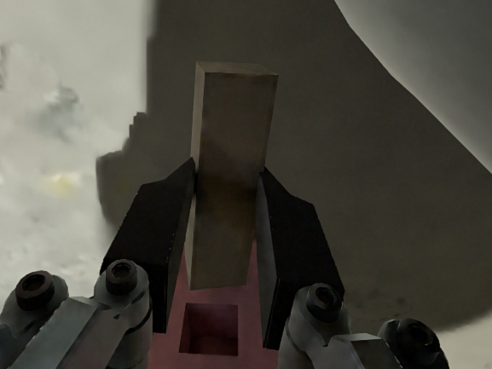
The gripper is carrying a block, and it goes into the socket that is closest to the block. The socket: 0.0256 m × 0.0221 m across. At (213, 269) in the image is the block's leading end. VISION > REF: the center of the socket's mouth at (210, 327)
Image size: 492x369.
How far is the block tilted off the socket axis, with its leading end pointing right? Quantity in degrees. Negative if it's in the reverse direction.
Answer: -8

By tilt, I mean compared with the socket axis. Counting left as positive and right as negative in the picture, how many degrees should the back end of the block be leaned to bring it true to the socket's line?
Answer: 8°

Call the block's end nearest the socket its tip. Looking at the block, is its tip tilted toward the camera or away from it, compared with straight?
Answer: toward

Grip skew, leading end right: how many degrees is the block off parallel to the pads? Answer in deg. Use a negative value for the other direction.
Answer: 0

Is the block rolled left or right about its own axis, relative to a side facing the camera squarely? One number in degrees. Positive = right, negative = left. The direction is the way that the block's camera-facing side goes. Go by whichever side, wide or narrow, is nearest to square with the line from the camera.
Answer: 15

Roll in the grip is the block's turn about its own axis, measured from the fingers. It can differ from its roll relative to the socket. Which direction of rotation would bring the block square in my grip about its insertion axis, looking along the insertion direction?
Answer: Clockwise

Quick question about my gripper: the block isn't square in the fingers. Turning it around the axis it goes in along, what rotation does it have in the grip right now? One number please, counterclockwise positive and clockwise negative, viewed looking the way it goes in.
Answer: 15°

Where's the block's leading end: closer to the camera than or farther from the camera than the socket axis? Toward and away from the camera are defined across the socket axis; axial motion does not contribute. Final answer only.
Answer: Farther

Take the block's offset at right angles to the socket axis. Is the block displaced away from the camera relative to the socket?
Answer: Yes

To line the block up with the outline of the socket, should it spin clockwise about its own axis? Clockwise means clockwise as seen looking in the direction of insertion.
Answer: Yes

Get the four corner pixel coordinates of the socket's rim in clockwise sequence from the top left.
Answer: (185, 302), (237, 304), (238, 356), (178, 352)

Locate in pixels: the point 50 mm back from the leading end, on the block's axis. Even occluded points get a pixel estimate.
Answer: (224, 161)

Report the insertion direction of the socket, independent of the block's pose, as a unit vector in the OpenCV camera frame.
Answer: [0.06, 0.89, 0.46]

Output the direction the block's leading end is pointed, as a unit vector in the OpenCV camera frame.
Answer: [-0.08, 0.93, 0.35]

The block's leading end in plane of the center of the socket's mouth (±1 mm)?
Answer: No

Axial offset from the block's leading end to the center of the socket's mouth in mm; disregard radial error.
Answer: 35 mm

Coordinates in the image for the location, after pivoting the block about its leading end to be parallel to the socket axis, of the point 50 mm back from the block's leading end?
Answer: (206, 170)

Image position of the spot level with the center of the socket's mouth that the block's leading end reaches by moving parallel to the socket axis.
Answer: (217, 319)

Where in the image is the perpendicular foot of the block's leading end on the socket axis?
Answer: (205, 276)
